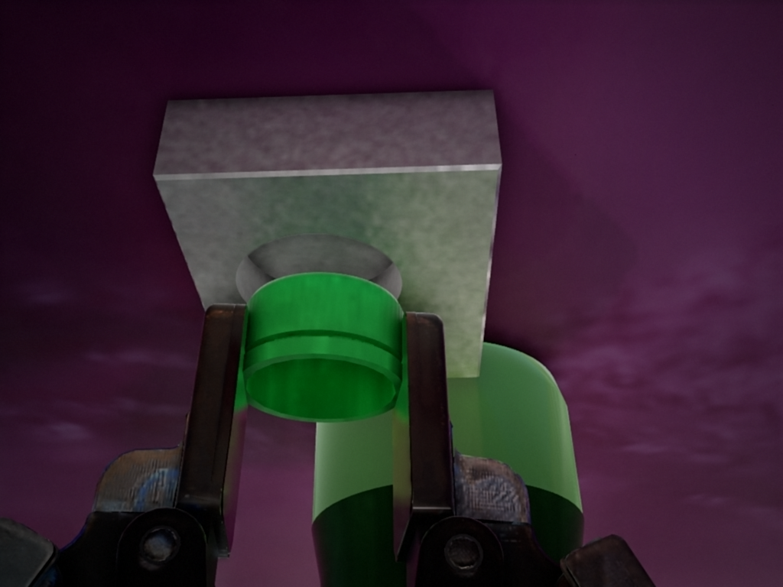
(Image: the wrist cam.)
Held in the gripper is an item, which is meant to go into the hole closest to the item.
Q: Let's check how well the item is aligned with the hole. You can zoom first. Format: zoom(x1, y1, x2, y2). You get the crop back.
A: zoom(180, 160, 520, 500)
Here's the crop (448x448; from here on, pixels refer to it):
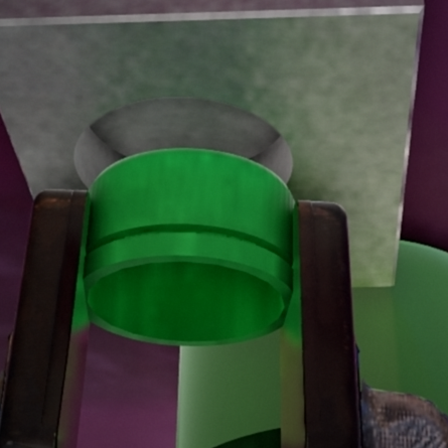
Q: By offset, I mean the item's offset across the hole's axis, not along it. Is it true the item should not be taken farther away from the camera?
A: Yes
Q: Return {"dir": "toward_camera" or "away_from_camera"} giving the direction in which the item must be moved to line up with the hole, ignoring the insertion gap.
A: {"dir": "toward_camera"}
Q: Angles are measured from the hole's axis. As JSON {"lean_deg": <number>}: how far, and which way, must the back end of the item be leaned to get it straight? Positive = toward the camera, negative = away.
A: {"lean_deg": 5}
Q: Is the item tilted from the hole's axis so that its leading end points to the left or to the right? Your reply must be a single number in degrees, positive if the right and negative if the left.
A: 1
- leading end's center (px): (192, 196)
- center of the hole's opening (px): (183, 165)
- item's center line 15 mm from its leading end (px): (186, 294)
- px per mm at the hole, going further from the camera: 4.2
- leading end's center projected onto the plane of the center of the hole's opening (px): (192, 181)
